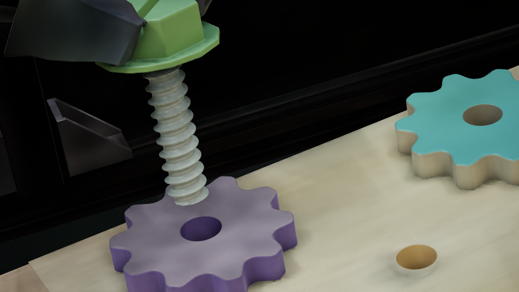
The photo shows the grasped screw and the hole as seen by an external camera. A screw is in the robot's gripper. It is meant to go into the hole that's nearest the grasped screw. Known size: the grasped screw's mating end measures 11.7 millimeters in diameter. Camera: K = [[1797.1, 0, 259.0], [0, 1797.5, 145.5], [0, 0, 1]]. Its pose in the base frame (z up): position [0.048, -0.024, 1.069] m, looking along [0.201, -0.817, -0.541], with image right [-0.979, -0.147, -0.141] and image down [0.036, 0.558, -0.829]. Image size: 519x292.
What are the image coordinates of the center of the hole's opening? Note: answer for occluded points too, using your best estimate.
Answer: [200, 228]
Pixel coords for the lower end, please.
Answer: [191, 198]
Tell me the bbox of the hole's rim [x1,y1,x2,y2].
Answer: [180, 215, 221, 240]
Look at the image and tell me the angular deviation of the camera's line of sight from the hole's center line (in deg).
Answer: 55.0 deg
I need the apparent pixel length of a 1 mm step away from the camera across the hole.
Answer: 2.0
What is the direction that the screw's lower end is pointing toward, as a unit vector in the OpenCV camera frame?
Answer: [0.17, 0.91, 0.38]
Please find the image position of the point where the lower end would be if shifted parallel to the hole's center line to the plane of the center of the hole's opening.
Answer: [196, 226]
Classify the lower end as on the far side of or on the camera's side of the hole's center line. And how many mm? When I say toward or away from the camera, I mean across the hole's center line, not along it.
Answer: Far side, 1.3 mm
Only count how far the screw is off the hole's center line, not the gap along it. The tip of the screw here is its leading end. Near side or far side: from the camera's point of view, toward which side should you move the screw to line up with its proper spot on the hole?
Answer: Near side
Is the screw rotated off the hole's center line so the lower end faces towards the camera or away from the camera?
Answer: Towards
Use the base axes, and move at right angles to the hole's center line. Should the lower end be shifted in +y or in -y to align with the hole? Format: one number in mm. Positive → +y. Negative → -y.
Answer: 0.9
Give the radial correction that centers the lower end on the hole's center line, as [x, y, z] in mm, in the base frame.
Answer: [-1.3, 0.9, 0.0]
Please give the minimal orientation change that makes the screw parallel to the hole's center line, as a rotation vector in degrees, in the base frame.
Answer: [-10, -3, 0]
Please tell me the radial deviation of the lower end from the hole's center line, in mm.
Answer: 1.6 mm
